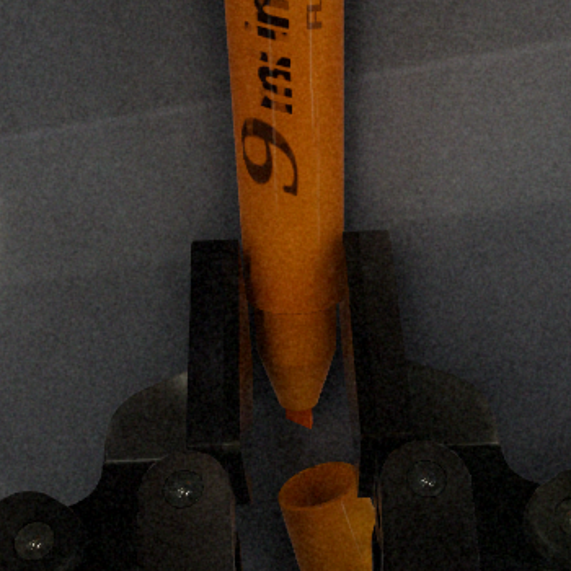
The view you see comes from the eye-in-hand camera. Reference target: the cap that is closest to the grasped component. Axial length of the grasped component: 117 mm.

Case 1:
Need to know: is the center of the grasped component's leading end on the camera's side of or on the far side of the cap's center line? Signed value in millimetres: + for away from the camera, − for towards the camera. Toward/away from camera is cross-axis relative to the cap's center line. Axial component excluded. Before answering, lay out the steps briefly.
Leading end at [302, 426], cap at [318, 485]
Gap along the axis ≈ 11.6 mm
Pushed straight in, it lands at [321, 479]
Its miss has a component of 4.2 px away from the camera
Scale that way ≈ 2.61 px/mm
Offset = 4.2 / 2.61 = 1.6 mm
Answer: 1.6
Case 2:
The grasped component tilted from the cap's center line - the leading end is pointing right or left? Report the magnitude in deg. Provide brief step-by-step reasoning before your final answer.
Leading end at [302, 426]
50 mm back along its center line: [293, 157]
If it were straight, that would be at [210, 166]
The difference has a component of 79.7 px right
At about 6.13 px/mm, that's 79.7 / 6.13 = 13.0 mm
Its back end leans asin(13.0 / 50) = 15° that way, so its leading end points left
Answer: 15° left
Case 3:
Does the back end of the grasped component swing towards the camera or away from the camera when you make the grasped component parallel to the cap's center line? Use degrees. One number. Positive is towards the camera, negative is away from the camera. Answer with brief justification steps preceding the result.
If it were straight, the grasped component would be seen about 65° from end-on
It's seen about 58° from end-on
Its back end leans 65 - 58 = 7° towards the camera, so its leading end points away from the camera
Answer: -7
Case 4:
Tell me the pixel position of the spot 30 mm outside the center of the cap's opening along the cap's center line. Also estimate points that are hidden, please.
[266, 341]
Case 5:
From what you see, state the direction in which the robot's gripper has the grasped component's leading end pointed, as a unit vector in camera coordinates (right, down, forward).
[0.04, 0.91, 0.41]
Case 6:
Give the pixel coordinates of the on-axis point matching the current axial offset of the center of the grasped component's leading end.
[299, 431]
